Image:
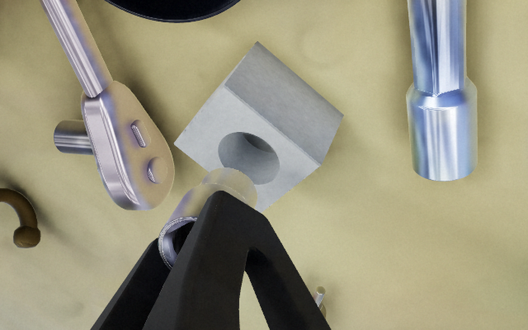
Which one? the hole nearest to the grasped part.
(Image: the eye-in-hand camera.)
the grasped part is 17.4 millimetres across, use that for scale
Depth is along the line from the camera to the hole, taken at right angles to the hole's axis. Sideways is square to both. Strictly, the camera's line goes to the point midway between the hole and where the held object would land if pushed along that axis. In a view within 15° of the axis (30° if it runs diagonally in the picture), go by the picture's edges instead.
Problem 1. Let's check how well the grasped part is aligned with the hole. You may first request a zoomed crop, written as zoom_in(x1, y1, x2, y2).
zoom_in(160, 110, 320, 270)
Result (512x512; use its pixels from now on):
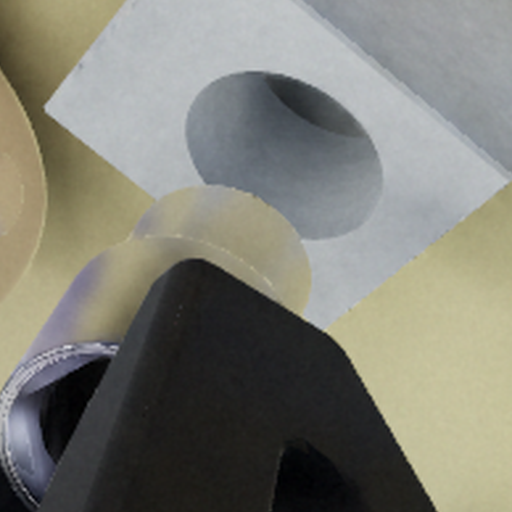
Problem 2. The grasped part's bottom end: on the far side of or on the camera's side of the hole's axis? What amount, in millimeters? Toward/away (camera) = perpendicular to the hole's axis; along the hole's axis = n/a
5.8 mm to the camera's side
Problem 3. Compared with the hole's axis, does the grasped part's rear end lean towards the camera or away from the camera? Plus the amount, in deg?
14.8 degrees towards
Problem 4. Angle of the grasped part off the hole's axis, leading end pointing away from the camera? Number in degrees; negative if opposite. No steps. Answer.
14.8
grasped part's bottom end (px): (220, 266)
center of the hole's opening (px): (282, 158)
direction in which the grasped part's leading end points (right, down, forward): [0.22, -0.46, 0.86]
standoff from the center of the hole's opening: 19.1 mm
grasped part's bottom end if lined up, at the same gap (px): (193, 307)
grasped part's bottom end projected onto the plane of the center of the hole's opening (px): (310, 117)
